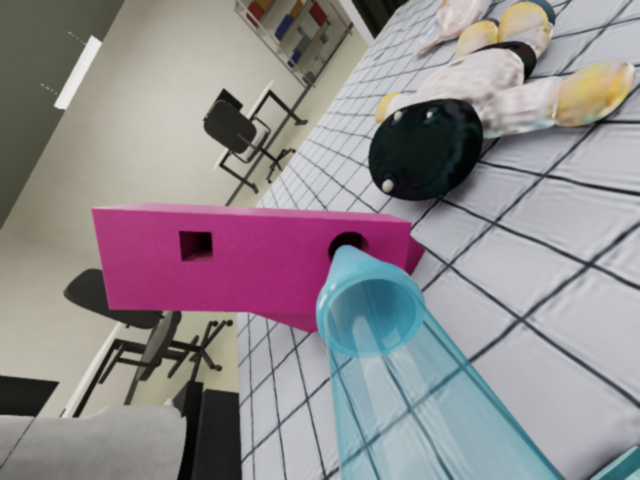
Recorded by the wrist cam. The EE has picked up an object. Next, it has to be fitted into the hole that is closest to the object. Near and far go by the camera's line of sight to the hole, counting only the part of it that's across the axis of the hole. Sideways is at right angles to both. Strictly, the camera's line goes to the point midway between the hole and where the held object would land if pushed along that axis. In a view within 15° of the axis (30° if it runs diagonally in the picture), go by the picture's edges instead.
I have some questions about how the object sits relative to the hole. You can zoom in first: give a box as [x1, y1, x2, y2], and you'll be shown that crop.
[280, 210, 440, 370]
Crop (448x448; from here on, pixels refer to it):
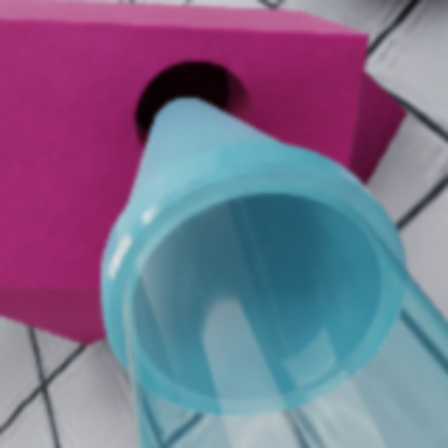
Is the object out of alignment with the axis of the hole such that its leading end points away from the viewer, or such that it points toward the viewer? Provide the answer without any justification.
toward
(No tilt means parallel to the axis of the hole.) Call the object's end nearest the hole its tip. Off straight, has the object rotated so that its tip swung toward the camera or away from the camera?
Toward the camera
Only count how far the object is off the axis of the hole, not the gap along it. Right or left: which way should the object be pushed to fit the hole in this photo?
It should be pushed to the right.
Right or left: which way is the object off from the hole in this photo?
It's off to the left.
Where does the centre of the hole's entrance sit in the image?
x=194, y=118
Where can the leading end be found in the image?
x=185, y=126
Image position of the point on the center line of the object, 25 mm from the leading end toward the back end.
x=215, y=200
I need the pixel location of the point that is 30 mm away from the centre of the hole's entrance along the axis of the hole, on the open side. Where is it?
x=234, y=184
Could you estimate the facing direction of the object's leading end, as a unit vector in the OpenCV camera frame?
[-0.06, -0.34, 0.94]
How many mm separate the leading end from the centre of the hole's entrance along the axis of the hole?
2 mm
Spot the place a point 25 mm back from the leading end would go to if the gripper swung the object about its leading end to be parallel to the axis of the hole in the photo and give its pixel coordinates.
x=214, y=181
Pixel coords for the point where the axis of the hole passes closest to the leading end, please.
x=195, y=121
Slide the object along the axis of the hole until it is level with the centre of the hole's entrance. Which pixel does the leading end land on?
x=183, y=123
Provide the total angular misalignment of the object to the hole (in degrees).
7 deg
